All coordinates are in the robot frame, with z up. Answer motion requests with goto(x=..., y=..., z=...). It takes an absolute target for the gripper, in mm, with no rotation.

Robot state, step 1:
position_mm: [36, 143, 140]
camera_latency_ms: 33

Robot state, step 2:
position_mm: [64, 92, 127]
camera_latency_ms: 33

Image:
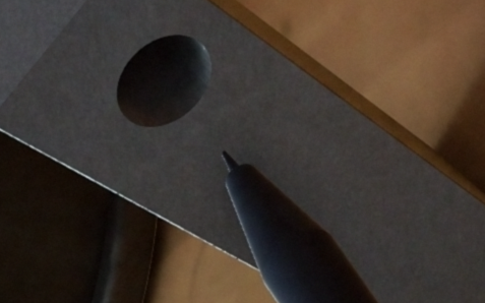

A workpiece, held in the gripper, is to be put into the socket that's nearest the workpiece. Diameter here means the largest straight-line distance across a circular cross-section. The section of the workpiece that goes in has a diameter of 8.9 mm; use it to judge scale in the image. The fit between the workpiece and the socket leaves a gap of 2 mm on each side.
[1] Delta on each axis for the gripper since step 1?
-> [28, -51, -13]
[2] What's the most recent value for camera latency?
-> 33 ms
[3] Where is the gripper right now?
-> [64, 92, 127]
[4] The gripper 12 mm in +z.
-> goto(x=64, y=92, z=139)
